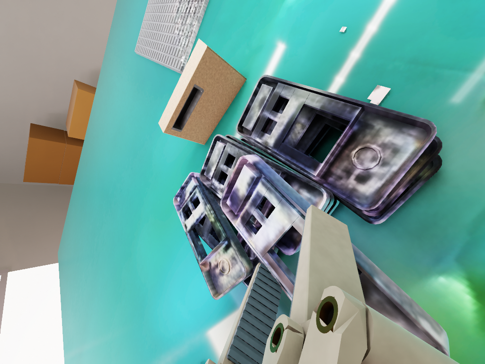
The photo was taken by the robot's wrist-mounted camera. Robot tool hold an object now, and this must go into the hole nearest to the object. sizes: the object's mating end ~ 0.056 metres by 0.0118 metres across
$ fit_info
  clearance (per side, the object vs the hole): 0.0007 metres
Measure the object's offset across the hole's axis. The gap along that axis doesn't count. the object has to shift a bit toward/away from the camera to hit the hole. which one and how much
away, 21.9 mm

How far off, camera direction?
21.9 mm too close to the camera.

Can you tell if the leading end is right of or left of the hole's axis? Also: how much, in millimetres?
0.5 mm left

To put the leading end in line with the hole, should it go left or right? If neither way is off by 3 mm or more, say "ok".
ok

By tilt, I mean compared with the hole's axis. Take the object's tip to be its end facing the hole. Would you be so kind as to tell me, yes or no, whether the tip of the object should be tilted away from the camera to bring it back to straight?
Yes

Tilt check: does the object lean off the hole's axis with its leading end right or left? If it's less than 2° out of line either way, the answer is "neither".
Left

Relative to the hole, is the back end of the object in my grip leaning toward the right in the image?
Yes

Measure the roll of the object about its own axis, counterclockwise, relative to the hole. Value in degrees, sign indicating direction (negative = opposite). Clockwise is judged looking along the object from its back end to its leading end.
16

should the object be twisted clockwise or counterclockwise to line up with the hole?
clockwise

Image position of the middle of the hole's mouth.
(187, 110)

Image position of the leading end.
(234, 180)

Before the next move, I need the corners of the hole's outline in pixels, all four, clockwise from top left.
(193, 86), (202, 91), (181, 130), (172, 127)

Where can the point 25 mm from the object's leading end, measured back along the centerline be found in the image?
(254, 202)

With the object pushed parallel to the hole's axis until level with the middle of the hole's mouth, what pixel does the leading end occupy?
(177, 95)
